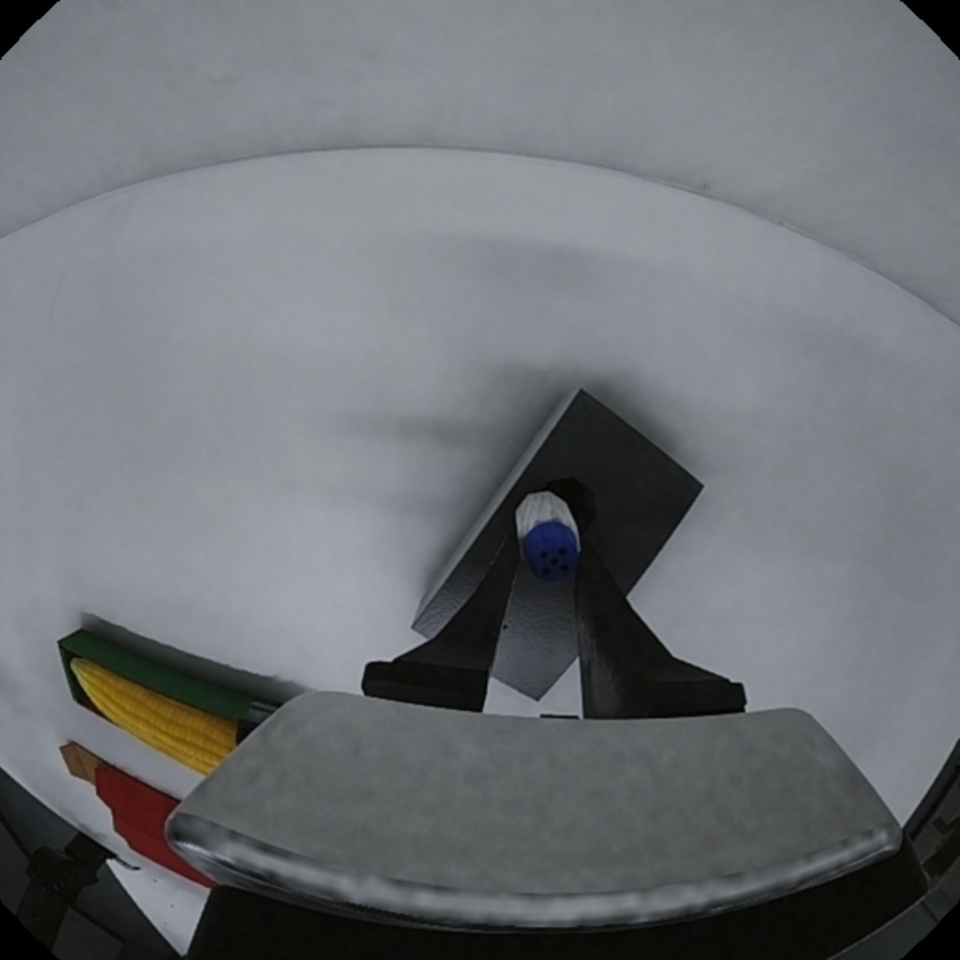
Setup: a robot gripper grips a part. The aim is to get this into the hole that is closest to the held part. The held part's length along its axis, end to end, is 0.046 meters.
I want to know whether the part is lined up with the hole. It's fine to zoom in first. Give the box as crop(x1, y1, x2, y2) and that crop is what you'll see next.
crop(440, 420, 650, 630)
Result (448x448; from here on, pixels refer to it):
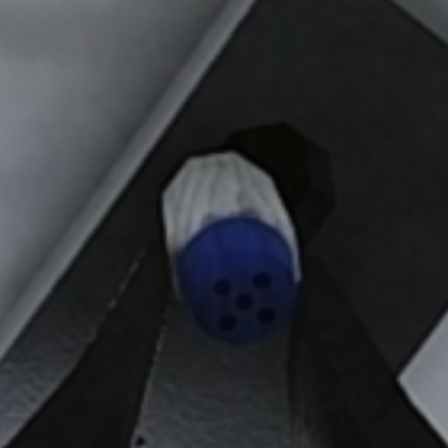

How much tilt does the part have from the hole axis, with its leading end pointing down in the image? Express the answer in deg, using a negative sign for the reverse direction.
-8

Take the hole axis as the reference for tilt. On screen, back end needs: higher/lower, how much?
Higher, 8°

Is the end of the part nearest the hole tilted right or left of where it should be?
right

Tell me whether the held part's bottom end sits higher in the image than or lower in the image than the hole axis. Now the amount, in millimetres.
2.2 mm lower

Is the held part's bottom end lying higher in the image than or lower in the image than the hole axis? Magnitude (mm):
2.2 mm lower

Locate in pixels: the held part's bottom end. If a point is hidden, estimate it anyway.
(218,203)

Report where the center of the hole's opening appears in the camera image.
(269,191)

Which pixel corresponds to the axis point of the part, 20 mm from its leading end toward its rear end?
(228,240)

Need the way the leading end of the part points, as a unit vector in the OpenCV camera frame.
[0.04, -0.26, 0.96]

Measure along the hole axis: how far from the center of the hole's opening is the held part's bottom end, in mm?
Can't tell exactly from this far: probably 0 to 14 mm. A closer look would settle it.

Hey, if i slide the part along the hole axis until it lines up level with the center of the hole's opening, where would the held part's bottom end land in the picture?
(217,202)

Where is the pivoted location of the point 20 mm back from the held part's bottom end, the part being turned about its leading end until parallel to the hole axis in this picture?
(232,225)
